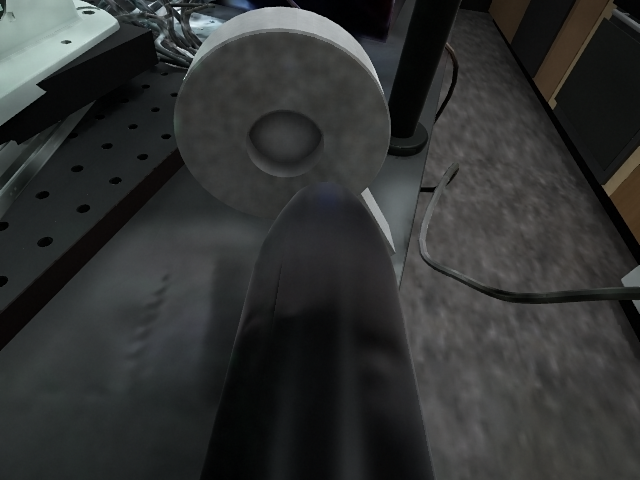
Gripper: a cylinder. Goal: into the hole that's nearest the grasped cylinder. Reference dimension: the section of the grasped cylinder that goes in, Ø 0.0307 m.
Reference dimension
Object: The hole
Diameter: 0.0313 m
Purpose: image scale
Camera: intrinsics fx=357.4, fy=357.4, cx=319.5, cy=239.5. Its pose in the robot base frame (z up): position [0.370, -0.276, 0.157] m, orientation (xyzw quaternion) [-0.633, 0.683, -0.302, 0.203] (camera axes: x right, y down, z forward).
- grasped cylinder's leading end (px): (325,211)
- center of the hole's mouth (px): (285,146)
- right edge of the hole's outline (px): (324,145)
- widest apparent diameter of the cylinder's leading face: 72 px
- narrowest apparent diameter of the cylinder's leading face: 59 px
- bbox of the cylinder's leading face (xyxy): [289, 179, 361, 239]
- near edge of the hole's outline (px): (282,109)
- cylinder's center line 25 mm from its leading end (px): (323,259)
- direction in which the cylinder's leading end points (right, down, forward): [0.03, -0.62, 0.78]
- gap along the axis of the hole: 34.1 mm
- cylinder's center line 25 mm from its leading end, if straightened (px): (330,268)
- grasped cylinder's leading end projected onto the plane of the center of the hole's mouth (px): (319,154)
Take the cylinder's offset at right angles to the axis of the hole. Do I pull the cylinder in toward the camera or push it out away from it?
Pull it in toward the camera, 4.4 mm.
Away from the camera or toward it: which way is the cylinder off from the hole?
away
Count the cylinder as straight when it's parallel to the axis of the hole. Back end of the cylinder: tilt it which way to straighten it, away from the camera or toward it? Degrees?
Away from the camera, 9°
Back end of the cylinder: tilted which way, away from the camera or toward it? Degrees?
Toward the camera, 9°
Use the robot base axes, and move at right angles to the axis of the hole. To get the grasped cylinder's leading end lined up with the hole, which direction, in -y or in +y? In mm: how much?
14.3 mm +y
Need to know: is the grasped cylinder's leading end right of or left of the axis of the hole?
right
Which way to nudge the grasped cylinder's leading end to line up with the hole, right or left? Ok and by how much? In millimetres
14.0 mm left
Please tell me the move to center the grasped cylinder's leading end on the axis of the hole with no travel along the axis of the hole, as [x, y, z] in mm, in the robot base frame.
[0.9, 14.3, 3.0]
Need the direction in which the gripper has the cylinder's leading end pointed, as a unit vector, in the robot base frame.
[0.98, -0.16, -0.15]
